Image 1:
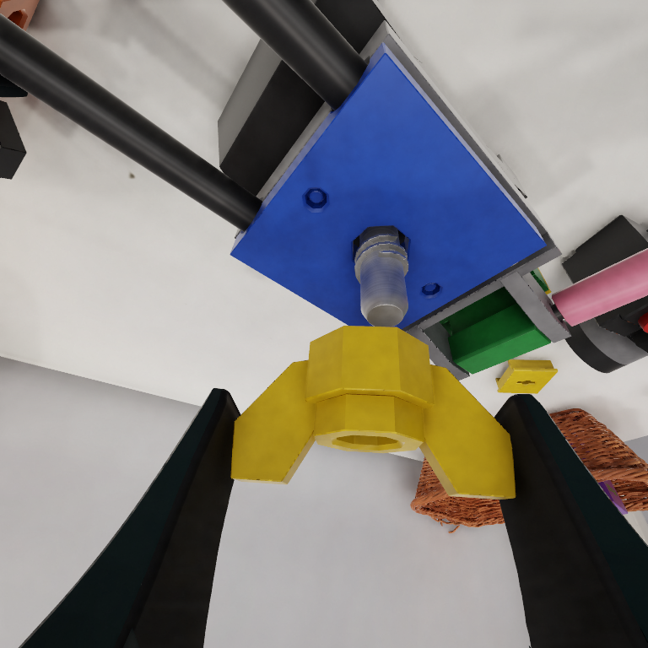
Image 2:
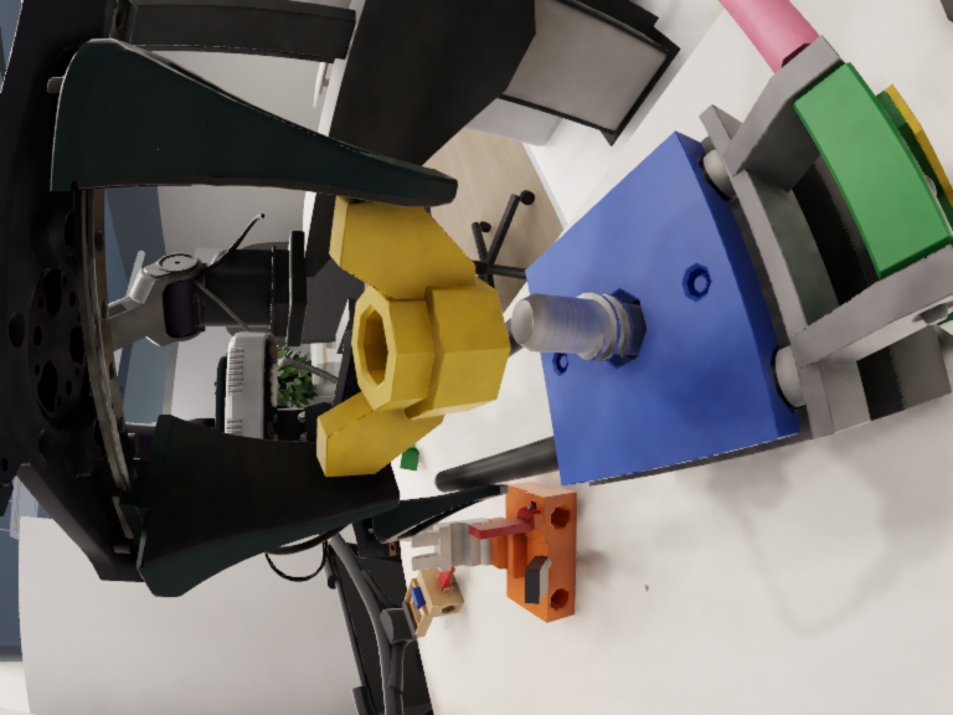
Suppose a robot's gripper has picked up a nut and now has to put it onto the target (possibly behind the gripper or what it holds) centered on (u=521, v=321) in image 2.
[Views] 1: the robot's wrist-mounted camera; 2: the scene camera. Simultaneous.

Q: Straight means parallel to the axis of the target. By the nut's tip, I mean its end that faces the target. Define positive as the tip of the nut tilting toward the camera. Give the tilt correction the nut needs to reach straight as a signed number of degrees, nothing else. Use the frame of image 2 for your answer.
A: 8
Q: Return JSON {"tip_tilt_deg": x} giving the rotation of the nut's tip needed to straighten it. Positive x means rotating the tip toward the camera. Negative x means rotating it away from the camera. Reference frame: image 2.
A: {"tip_tilt_deg": 8}
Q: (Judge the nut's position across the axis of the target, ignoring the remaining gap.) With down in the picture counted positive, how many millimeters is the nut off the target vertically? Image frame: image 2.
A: 5.9 mm
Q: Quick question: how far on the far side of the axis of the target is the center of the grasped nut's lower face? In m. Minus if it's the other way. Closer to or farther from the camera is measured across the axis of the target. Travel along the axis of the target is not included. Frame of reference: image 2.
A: 0.0022
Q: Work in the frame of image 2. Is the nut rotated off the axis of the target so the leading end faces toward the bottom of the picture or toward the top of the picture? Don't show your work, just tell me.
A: up
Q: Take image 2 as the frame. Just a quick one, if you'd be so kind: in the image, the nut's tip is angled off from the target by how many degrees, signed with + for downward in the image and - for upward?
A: -5°
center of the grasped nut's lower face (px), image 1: [367, 352]
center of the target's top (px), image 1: [385, 317]
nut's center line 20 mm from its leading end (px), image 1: [367, 417]
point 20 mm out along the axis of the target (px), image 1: [389, 368]
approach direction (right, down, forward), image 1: [0.06, -0.77, 0.63]
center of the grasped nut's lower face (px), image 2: [469, 341]
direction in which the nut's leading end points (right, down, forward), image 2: [0.84, -0.07, 0.54]
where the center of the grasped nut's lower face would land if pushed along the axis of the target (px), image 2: [516, 343]
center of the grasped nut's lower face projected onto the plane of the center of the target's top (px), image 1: [366, 317]
